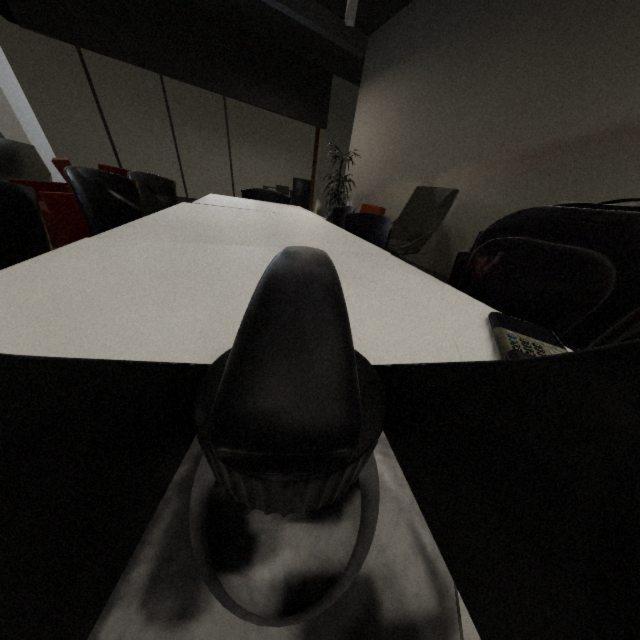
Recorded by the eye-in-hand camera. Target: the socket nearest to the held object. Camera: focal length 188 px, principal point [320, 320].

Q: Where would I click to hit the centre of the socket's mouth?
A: [292, 460]
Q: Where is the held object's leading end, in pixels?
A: [294, 411]
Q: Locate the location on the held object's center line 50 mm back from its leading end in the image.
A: [301, 307]
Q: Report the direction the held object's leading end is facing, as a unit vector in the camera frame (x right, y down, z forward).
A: [-0.10, 0.89, 0.44]
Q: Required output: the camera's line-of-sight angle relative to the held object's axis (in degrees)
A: 37 degrees
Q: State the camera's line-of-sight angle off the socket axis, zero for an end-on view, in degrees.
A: 18 degrees
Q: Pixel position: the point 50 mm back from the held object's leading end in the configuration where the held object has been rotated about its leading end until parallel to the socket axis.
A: [304, 319]
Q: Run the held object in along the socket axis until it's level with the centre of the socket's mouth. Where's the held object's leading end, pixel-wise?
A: [293, 422]
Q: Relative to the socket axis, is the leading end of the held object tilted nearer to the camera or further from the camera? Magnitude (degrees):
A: Nearer, 8 degrees
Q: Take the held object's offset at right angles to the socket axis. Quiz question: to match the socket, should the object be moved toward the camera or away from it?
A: Toward it
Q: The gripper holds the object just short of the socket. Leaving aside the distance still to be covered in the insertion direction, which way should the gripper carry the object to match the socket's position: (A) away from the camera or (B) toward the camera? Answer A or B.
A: B
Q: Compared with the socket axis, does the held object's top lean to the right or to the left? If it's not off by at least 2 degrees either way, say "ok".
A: ok
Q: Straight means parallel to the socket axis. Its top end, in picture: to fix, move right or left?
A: right
